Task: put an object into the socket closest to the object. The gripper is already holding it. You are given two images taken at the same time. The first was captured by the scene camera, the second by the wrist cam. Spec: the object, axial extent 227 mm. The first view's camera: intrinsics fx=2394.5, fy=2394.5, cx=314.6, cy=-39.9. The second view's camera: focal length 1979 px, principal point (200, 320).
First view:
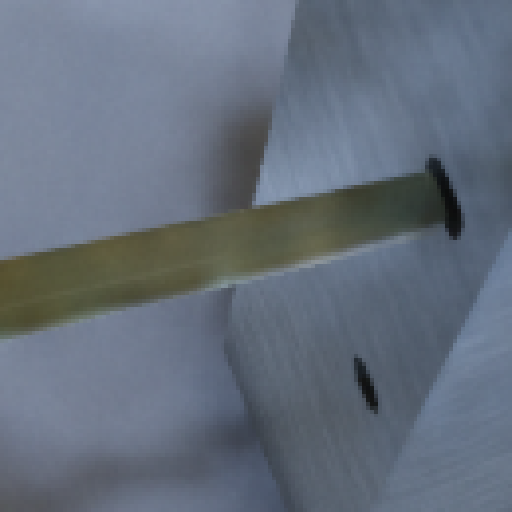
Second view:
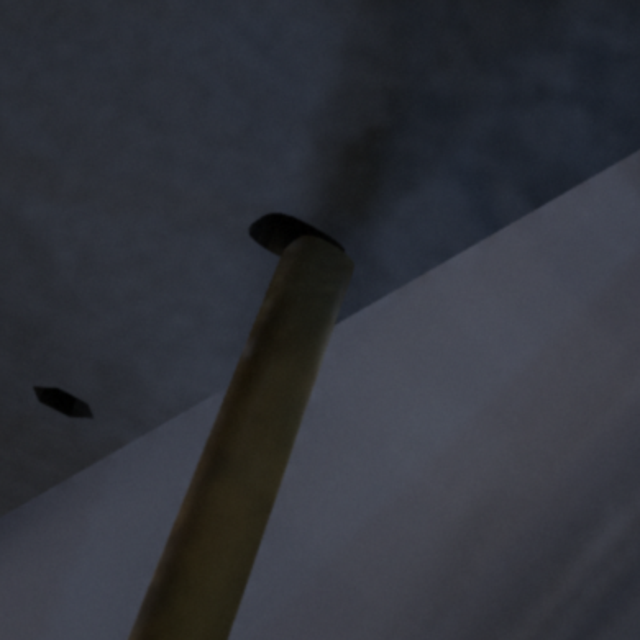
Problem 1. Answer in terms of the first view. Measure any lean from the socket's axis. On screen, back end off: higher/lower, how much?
Higher, 6°
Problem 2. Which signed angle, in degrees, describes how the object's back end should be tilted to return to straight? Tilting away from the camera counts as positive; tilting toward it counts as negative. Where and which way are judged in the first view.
+11°
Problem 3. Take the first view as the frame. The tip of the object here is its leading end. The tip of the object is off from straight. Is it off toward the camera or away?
away
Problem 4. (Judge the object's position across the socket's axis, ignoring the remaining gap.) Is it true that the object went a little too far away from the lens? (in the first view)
No
